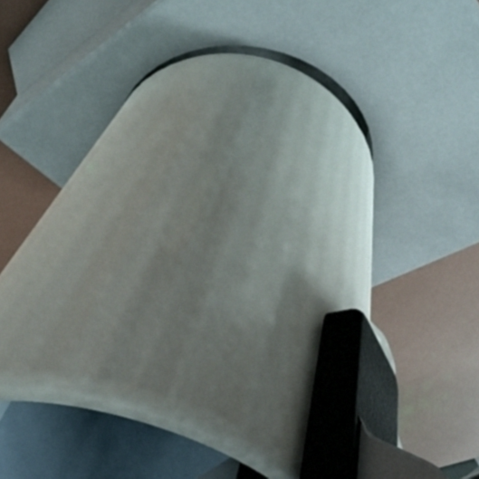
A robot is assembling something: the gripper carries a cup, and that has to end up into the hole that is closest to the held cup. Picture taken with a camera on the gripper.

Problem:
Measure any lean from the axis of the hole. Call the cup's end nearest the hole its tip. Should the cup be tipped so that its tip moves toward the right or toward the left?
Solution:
Its tip should move toward the left.

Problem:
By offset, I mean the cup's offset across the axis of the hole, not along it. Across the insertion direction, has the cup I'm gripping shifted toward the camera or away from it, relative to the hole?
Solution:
It has shifted toward the camera.

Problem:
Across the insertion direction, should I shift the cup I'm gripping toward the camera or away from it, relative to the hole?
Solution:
I should shift it away from the camera.

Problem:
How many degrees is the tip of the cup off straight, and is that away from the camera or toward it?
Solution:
2°, away from the camera

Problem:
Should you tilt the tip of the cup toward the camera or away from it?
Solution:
toward

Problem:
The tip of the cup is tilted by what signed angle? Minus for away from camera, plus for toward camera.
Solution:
-2°
